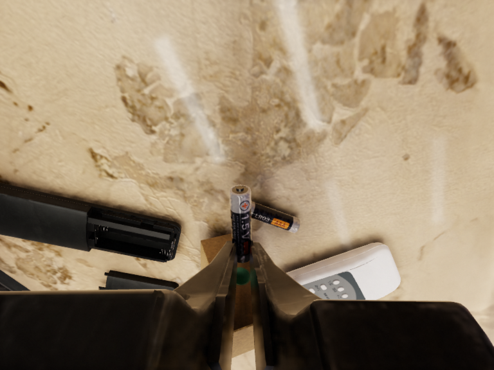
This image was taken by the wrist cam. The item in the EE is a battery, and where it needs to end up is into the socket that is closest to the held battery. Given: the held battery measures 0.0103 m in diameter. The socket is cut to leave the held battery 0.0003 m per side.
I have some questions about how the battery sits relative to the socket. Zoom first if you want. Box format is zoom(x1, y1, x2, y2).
zoom(190, 180, 300, 290)
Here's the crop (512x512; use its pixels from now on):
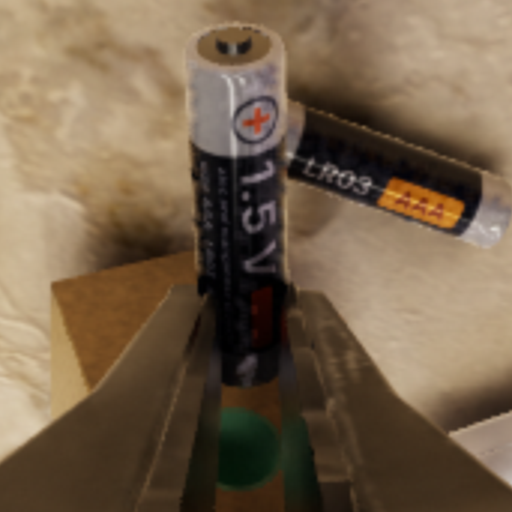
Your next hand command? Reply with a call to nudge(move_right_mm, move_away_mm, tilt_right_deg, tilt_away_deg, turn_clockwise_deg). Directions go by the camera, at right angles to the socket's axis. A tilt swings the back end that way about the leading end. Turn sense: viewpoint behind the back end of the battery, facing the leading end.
nudge(0.3, -0.5, 7, -4, 0)
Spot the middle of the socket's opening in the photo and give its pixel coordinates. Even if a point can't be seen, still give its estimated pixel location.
(235, 448)
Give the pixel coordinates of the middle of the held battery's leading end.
(245, 357)
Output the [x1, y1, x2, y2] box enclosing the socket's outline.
[192, 412, 279, 486]
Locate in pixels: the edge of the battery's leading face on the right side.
(288, 359)
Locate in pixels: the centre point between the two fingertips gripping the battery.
(243, 278)
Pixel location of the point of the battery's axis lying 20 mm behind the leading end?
(240, 224)
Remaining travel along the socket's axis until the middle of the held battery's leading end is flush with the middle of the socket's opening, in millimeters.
16.6 mm
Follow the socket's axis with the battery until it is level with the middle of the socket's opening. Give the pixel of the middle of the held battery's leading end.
(234, 444)
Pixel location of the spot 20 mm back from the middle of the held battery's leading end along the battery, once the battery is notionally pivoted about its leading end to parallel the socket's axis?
(261, 236)
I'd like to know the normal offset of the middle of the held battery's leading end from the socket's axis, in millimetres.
0.5 mm
